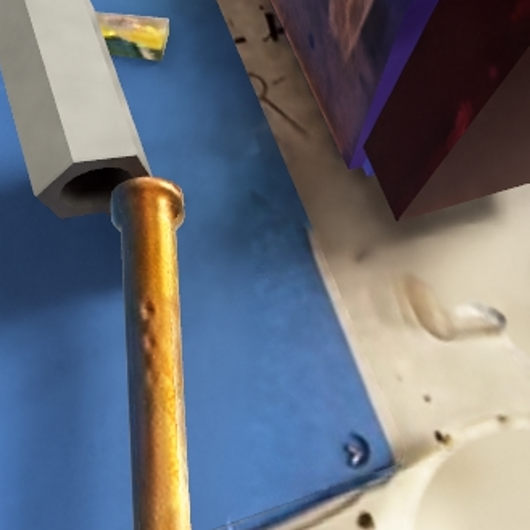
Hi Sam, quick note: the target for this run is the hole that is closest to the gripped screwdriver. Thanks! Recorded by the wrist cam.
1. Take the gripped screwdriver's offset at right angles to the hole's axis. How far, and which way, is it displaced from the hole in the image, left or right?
9.7 mm right
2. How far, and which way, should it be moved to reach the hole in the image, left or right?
9.7 mm left
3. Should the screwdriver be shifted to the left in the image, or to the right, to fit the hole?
It should be shifted to the left.
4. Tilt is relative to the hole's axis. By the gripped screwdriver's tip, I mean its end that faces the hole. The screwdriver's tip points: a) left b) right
b
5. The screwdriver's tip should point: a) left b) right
a
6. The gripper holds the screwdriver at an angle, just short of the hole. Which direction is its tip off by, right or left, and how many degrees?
Right, 14 degrees
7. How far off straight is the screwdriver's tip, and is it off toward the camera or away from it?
7°, away from the camera
